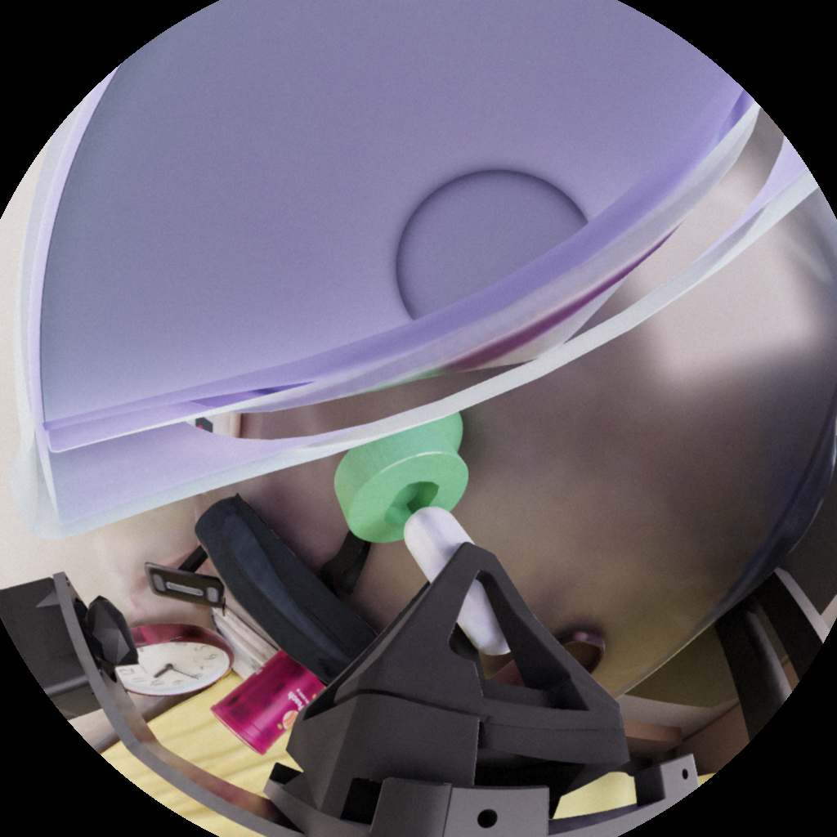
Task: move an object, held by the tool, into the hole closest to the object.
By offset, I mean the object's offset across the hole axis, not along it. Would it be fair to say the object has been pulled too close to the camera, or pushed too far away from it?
pulled
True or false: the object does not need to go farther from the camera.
False
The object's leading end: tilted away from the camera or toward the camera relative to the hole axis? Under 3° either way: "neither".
toward
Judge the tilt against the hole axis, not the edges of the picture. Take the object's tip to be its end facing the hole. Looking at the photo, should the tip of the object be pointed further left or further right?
It should be pointed further right.
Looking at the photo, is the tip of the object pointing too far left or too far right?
It's pointing too far left.
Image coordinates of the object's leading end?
(418, 514)
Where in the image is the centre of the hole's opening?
(411, 503)
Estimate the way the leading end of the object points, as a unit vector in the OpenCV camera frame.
[-0.50, -0.58, 0.64]
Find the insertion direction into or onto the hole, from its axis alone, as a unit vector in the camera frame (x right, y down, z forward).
[-0.43, -0.57, 0.70]
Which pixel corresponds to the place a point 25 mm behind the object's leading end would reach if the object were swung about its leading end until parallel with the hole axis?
(445, 559)
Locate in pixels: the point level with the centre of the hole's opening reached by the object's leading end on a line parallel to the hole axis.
(410, 501)
